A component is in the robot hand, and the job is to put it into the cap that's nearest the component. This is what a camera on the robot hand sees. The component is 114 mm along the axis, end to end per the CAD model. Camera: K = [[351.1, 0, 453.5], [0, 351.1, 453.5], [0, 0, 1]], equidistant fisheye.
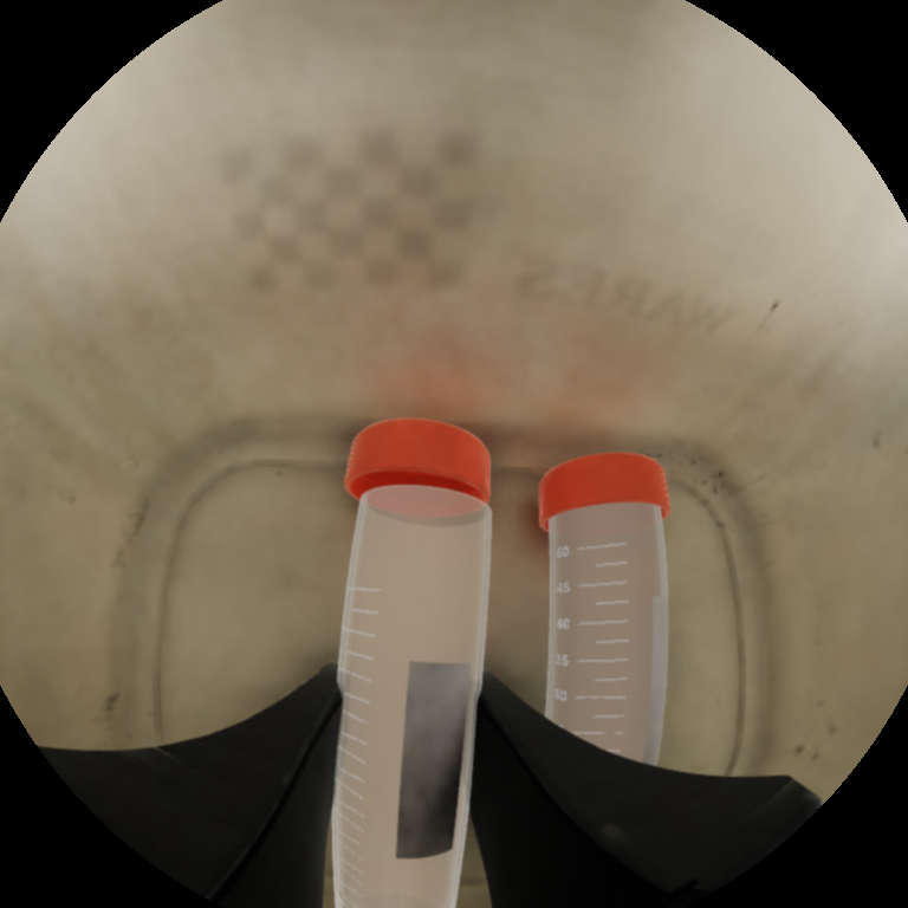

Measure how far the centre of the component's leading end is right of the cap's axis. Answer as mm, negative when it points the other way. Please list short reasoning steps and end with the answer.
Leading end at (425, 510), cap at (416, 497)
Gap along the axis ≈ 3.9 mm
Pushed straight in, it lands at (427, 493)
Its miss has a component of 10.5 px right
Scale that way ≈ 4.27 px/mm
Offset = 10.5 / 4.27 = 2.5 mm
So: +2.5

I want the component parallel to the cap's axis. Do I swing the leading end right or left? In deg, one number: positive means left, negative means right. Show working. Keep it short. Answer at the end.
Leading end at (425, 510)
50 mm back along its center line: (405, 732)
If it were straight, that would be at (408, 731)
The difference has a component of 3.5 px left
At about 4.85 px/mm, that's 3.5 / 4.85 = 0.7 mm
Its tail end leans asin(0.7 / 50) = 1° that way, so its leading end points right
So: +1

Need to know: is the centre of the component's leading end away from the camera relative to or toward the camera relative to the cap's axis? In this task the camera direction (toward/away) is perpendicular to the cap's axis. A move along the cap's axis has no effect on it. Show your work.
Leading end at (425, 510), cap at (416, 497)
Gap along the axis ≈ 3.9 mm
Pushed straight in, it lands at (427, 493)
Its miss has a component of 4.5 px toward the camera
Scale that way ≈ 1.37 px/mm
Offset = 4.5 / 1.37 = 3.3 mm
So: toward

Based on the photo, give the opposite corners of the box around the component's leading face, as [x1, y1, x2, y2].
[360, 484, 491, 528]

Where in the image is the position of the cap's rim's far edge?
(415, 515)

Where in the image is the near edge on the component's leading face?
(429, 486)

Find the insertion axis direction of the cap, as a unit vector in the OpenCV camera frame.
[0.06, -0.90, 0.44]

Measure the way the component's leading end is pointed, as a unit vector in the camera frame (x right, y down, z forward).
[0.07, -0.89, 0.46]

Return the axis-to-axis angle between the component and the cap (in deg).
2 degrees
